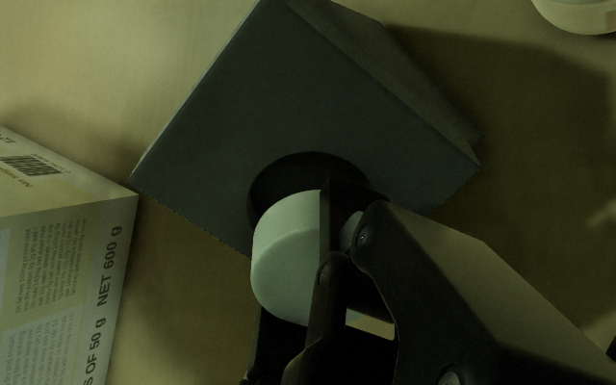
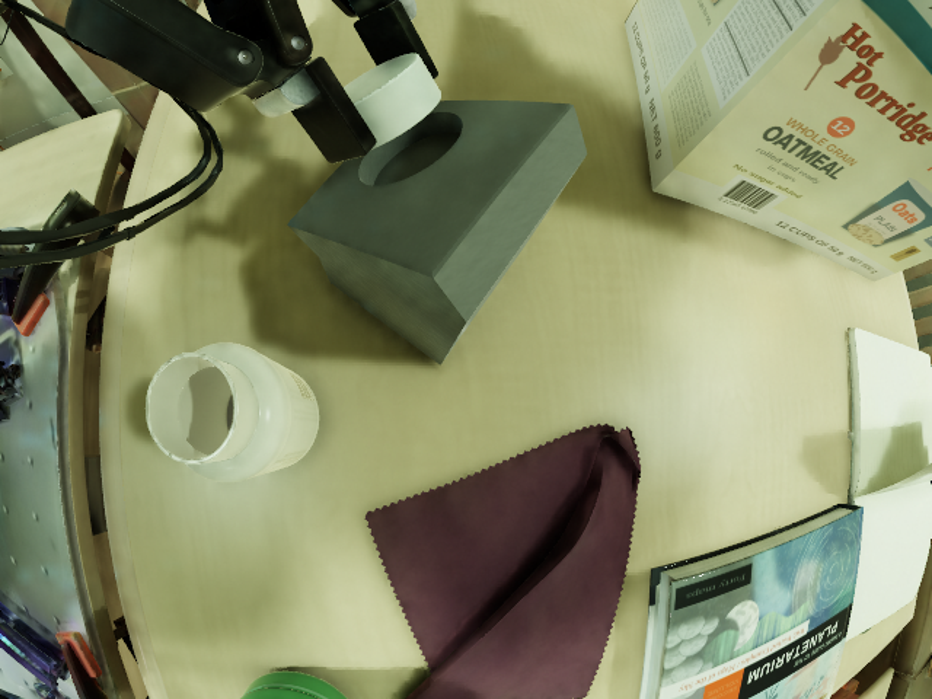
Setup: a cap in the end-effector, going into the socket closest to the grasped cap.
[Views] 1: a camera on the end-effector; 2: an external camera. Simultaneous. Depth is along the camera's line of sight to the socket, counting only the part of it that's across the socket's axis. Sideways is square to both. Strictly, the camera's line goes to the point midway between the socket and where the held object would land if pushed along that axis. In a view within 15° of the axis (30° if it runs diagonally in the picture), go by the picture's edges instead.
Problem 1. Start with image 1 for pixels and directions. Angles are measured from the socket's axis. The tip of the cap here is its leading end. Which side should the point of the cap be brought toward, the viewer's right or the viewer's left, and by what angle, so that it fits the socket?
The viewer's right, 2.3°
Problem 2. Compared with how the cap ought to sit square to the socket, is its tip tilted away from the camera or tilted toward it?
Toward it
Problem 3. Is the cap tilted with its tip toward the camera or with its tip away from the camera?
It's tilted 4.7° with its tip toward the camera.
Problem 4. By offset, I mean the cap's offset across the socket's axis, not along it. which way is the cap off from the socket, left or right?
right
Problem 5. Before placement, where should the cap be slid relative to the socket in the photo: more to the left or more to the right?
It should be slid more to the left.
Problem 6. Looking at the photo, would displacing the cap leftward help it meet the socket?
Yes
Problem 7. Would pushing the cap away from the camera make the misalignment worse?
Yes
